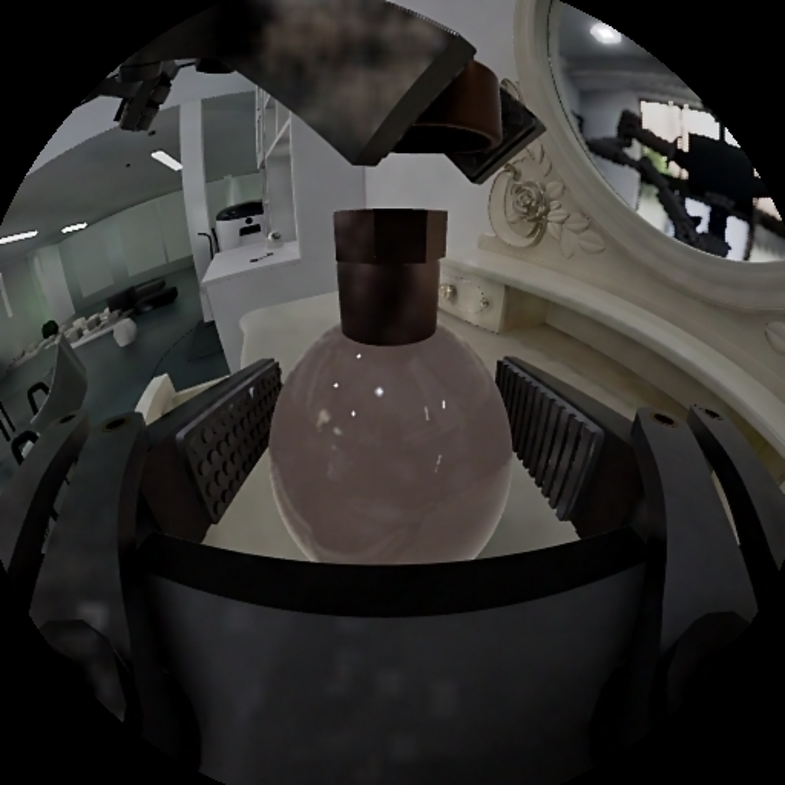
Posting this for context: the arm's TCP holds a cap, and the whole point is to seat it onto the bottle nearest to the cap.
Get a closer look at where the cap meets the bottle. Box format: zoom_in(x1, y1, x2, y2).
zoom_in(220, 40, 570, 390)
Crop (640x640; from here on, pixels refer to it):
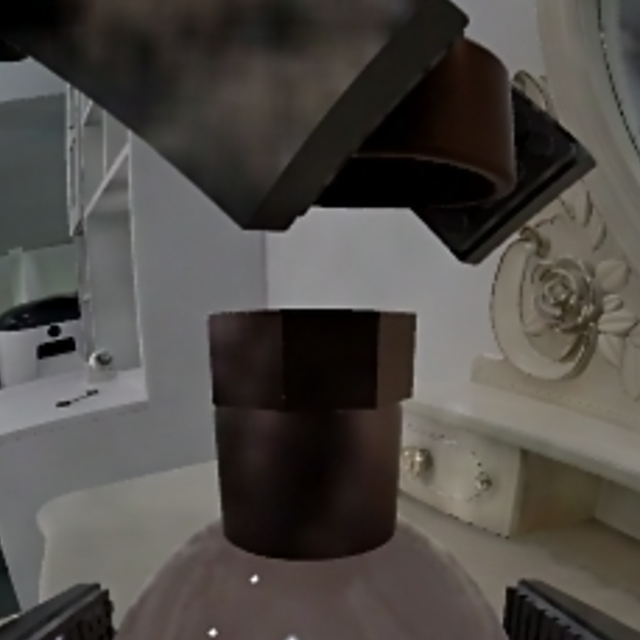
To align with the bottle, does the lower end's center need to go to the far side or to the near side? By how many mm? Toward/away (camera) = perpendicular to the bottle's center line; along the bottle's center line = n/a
Hard to tell from this view: probably between 10.0 mm to the near side and 13.0 mm to the far side. I'd look again from closer, or from another side.
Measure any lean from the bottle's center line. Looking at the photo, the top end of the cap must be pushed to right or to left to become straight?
right
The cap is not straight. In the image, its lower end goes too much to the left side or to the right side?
right
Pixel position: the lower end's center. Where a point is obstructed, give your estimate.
[375, 187]
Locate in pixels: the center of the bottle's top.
[307, 308]
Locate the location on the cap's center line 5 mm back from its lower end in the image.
[373, 146]
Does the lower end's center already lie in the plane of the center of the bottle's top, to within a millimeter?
No
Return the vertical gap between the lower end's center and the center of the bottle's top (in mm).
14.3 mm
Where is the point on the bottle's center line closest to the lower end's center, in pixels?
[306, 188]
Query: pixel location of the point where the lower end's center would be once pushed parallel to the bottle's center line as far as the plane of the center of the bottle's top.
[374, 309]
